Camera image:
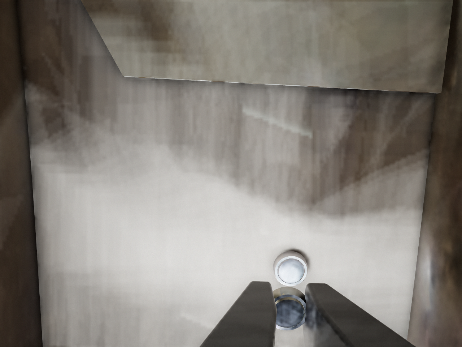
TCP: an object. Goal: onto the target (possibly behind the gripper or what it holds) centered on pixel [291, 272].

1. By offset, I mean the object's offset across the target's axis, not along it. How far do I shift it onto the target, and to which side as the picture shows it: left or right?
2.8 mm to the right
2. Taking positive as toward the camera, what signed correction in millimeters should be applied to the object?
-4.7 mm
